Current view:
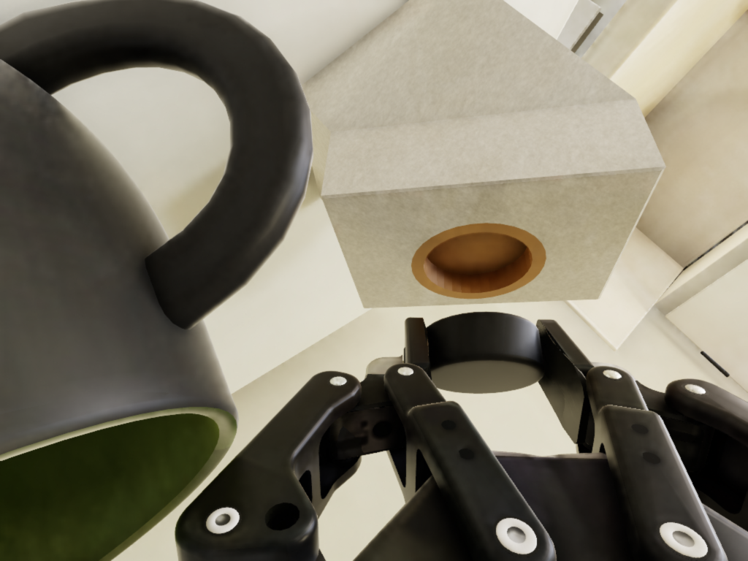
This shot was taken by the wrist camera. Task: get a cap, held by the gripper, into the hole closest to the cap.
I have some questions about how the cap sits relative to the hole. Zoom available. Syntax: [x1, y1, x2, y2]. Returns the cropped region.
[370, 220, 600, 450]
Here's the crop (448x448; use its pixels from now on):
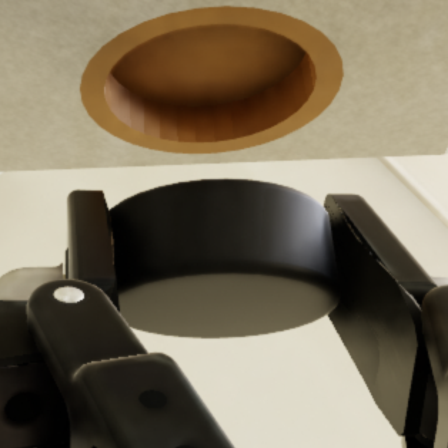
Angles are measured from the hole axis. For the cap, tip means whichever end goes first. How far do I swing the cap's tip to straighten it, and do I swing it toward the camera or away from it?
4°, away from the camera
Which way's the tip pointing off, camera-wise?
Toward the camera.
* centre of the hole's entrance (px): (207, 89)
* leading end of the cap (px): (210, 222)
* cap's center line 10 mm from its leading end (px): (214, 272)
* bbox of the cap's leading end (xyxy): [99, 175, 328, 260]
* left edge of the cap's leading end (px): (99, 228)
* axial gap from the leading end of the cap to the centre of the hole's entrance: 31 mm
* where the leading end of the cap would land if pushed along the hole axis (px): (199, 89)
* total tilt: 4°
